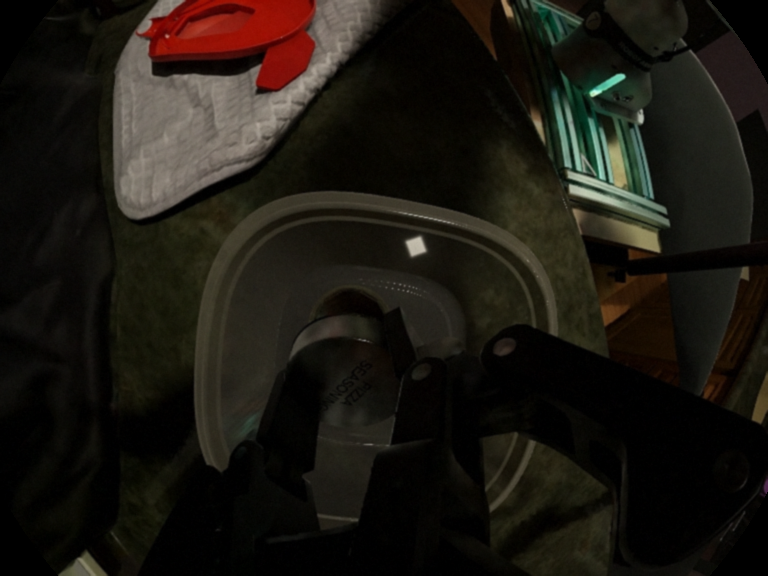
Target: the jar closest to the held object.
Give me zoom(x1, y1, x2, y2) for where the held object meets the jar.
zoom(250, 260, 460, 470)
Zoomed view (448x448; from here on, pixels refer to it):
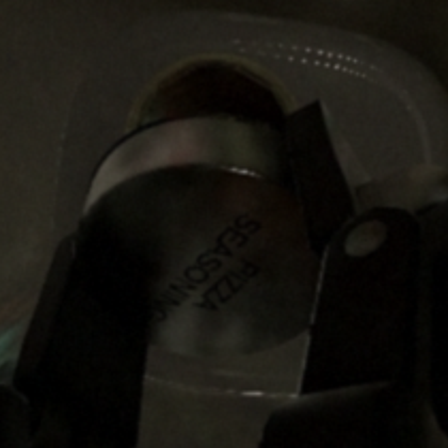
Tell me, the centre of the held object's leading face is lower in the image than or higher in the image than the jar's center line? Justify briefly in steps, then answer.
Leading end at [211, 219], jar at [215, 152]
Gap along the axis ≈ 17.3 mm
Pushed straight on, it lands at [211, 200]
Its miss has a component of 47.9 px toward the bottom of the picture
Scale that way ≈ 4.87 px/mm
Offset = 47.9 / 4.87 = 9.8 mm
Answer: Lower
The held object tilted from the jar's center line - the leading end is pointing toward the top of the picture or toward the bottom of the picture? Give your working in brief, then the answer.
Leading end at [211, 219]
10 mm back along its center line: [209, 257]
If it were straight, that would be at [211, 232]
The difference has a component of 26.6 px toward the bottom of the picture
At about 5.87 px/mm, that's 26.6 / 5.87 = 4.5 mm
Its rear end leans asin(4.5 / 10) = 27° that way, so its leading end points toward the top of the picture
Answer: Up
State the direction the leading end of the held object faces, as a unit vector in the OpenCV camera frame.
[-0.06, -0.43, 0.90]
